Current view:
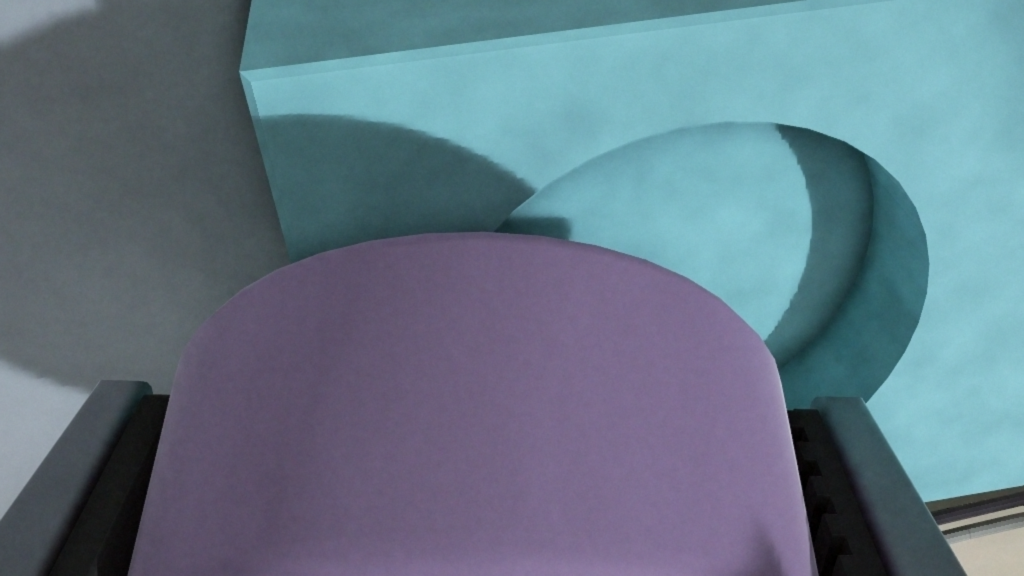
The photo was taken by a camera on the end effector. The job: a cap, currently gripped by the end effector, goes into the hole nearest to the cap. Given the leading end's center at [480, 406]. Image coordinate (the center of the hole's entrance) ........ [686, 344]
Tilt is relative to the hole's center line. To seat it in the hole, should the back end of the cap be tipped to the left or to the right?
right
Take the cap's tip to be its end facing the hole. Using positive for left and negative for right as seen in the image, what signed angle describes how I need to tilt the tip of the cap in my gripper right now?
12°
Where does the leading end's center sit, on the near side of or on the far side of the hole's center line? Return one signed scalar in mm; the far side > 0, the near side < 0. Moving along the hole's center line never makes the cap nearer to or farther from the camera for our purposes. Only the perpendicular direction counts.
-12.8
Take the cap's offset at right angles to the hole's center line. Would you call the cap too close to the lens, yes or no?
Yes
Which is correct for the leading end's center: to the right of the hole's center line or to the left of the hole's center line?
Left
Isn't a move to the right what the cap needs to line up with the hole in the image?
Yes
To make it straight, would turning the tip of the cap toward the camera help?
No
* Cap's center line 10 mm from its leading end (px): [479, 504]
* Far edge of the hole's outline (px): [717, 491]
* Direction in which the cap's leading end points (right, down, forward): [0.00, -0.82, 0.58]
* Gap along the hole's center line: 12.2 mm
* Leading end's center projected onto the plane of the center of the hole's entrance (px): [466, 324]
